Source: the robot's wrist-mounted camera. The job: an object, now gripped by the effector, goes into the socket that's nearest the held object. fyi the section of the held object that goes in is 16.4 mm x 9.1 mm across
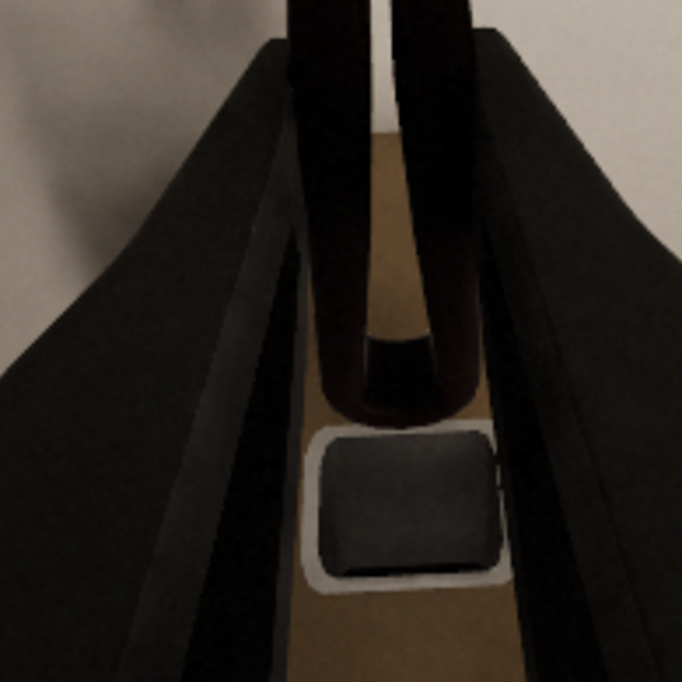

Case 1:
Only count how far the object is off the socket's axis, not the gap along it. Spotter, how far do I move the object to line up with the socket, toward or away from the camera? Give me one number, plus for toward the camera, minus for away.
-2 mm
